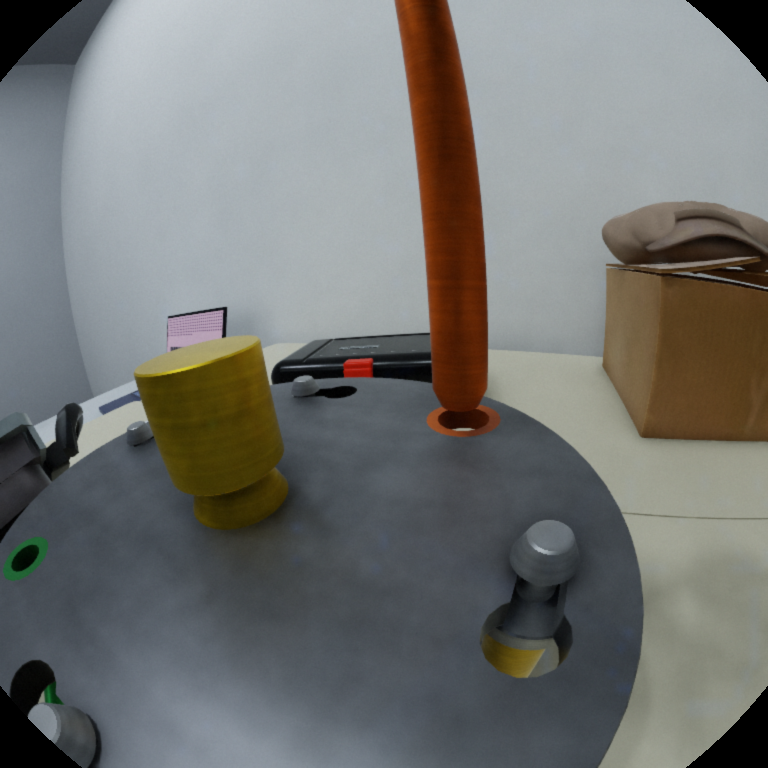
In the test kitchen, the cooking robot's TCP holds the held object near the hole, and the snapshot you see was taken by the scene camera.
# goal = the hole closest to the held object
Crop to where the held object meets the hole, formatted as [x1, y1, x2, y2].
[310, 180, 630, 500]
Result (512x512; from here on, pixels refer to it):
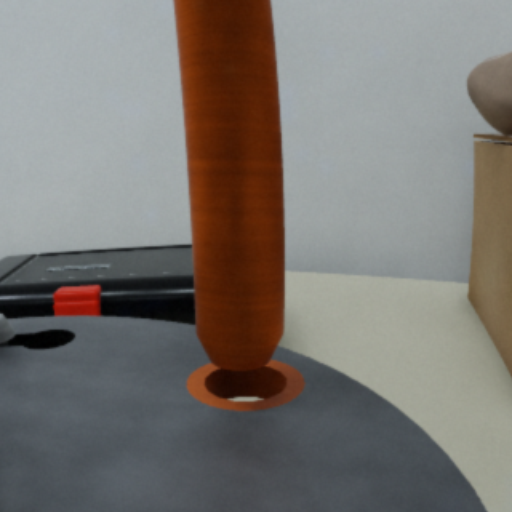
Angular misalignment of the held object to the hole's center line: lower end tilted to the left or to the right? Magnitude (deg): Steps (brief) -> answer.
Lower end at (240, 357)
30 mm back along its center line: (233, 133)
If it were straight, that would be at (229, 133)
The difference has a component of 3.3 px to the right
At about 8.04 px/mm, that's 3.3 / 8.04 = 0.4 mm
Its back end leans asin(0.4 / 30) = 1° that way, so its lower end points to the left
Answer: 1 deg left
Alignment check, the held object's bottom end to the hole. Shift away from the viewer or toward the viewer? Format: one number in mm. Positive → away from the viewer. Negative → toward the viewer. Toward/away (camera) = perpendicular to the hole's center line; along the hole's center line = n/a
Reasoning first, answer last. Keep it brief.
Lower end at (240, 357), hole at (245, 381)
Gap along the axis ≈ 6.2 mm
Pushed straight in, it lands at (240, 397)
Its miss has a component of 16.0 px toward the viewer
Scale that way ≈ 3.12 px/mm
Offset = 16.0 / 3.12 = 5.1 mm
Answer: 5.1
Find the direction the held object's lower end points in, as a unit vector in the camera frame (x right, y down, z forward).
[0.09, 0.94, 0.34]
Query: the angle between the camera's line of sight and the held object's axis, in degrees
66
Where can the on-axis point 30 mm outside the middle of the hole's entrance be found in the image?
(238, 179)
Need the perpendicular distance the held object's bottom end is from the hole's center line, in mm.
5.2
